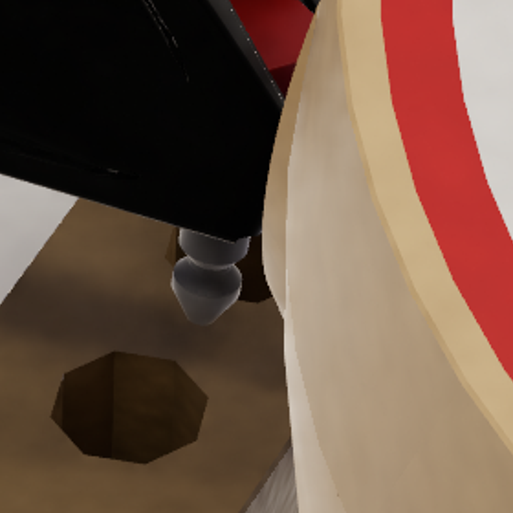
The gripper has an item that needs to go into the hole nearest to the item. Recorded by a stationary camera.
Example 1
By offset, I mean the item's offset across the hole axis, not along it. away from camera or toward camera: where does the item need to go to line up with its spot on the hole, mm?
away from camera, 1 mm
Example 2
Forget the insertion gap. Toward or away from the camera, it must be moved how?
Away from the camera
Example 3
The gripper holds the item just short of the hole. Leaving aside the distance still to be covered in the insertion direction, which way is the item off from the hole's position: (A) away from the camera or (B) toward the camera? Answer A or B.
B
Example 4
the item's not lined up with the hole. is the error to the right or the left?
to the right
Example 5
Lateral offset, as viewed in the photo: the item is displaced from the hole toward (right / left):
Right
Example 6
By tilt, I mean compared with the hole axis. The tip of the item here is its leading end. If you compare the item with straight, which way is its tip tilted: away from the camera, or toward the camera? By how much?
Toward the camera, 7.9 degrees
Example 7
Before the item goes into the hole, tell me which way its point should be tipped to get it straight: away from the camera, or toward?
Away
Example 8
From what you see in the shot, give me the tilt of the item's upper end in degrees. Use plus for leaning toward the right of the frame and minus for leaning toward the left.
6.5°
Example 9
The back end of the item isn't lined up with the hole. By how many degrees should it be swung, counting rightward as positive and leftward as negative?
-6.5°
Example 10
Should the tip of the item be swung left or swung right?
It should be swung right.
